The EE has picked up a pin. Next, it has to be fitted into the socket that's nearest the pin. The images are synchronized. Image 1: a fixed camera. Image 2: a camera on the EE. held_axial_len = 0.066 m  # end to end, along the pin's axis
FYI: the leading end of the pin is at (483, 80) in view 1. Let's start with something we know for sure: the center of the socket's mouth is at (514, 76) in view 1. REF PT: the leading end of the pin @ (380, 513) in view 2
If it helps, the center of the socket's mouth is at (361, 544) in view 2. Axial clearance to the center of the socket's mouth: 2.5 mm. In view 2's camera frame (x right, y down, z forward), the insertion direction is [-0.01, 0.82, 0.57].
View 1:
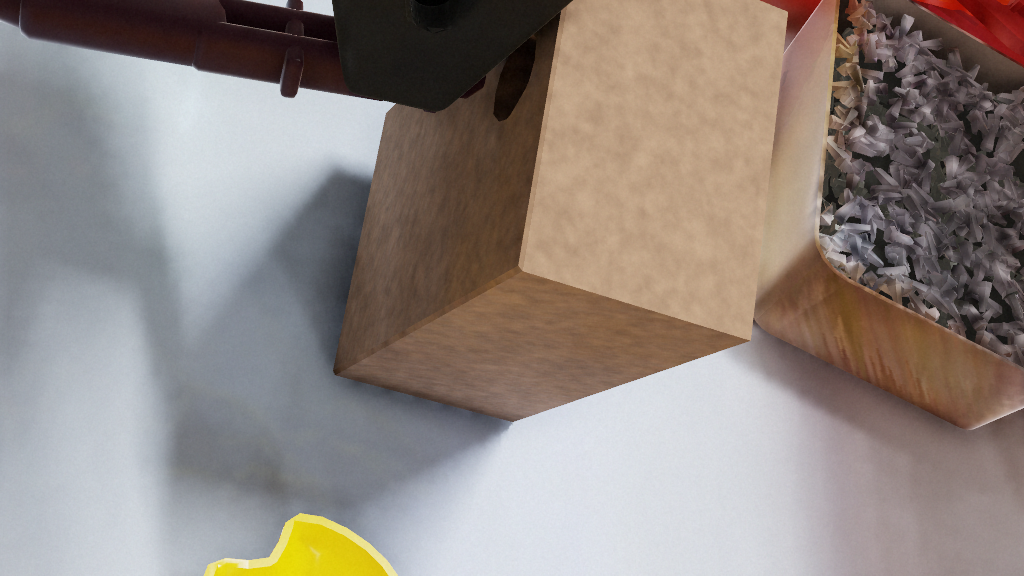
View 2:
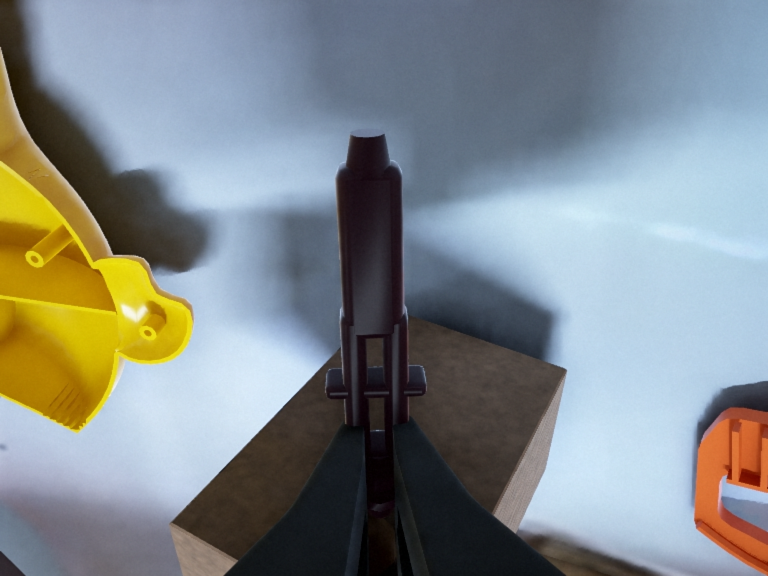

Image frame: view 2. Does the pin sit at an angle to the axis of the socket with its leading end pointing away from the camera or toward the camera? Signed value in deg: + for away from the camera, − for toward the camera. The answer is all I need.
-10
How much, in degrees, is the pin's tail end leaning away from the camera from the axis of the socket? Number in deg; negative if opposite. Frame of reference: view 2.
10
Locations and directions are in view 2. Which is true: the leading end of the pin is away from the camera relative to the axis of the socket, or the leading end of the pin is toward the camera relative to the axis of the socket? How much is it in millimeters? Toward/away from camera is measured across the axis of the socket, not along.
4.2 mm away
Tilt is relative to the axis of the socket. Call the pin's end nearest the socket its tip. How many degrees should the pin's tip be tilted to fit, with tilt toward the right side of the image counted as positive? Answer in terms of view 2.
-2°
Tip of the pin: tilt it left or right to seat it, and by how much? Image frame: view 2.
Left by 2°
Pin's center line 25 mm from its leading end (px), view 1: (306, 49)
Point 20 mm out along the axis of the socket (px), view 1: (379, 28)
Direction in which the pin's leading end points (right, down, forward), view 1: [0.96, 0.13, 0.26]
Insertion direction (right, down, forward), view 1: [0.90, 0.27, 0.35]
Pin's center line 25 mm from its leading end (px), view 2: (376, 392)
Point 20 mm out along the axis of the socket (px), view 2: (360, 465)
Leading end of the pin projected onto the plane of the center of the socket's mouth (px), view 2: (380, 522)
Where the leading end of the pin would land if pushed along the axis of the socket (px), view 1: (499, 85)
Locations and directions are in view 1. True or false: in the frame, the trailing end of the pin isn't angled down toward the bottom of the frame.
False
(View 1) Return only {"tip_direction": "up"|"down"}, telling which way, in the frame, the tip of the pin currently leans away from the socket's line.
{"tip_direction": "up"}
